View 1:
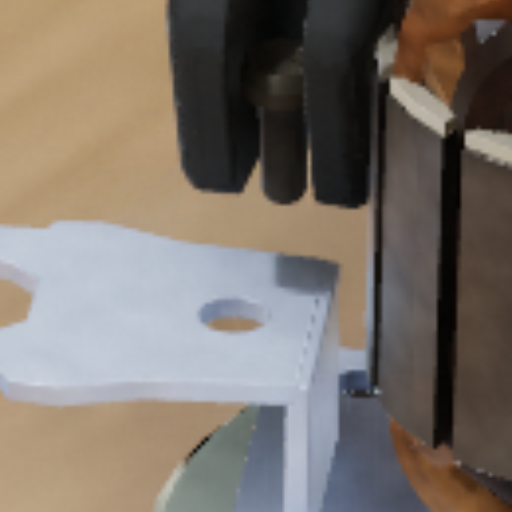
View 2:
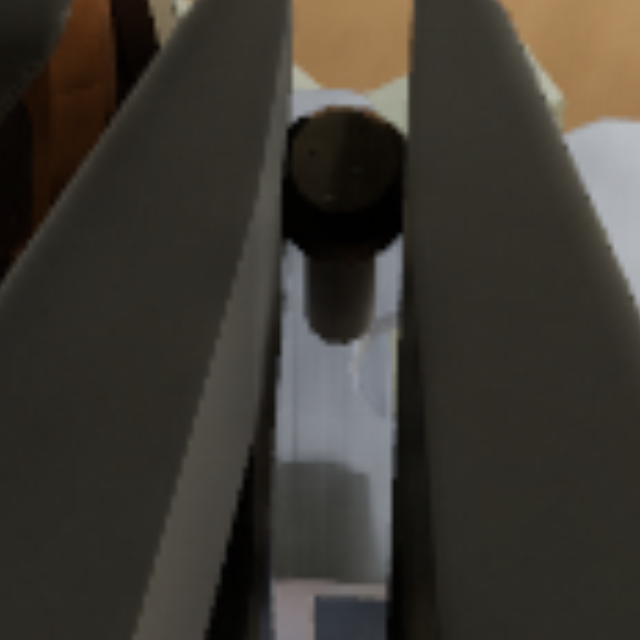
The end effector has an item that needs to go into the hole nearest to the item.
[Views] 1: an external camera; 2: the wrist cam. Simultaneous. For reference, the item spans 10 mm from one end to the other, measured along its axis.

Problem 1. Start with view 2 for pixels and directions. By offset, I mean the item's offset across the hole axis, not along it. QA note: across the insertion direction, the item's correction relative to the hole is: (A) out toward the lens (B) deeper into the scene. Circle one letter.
B

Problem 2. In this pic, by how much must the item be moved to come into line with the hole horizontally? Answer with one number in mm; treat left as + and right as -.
-3 mm

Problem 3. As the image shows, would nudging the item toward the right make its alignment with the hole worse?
No

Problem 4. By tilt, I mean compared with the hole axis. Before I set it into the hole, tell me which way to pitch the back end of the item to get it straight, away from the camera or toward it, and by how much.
Toward the camera by 6°
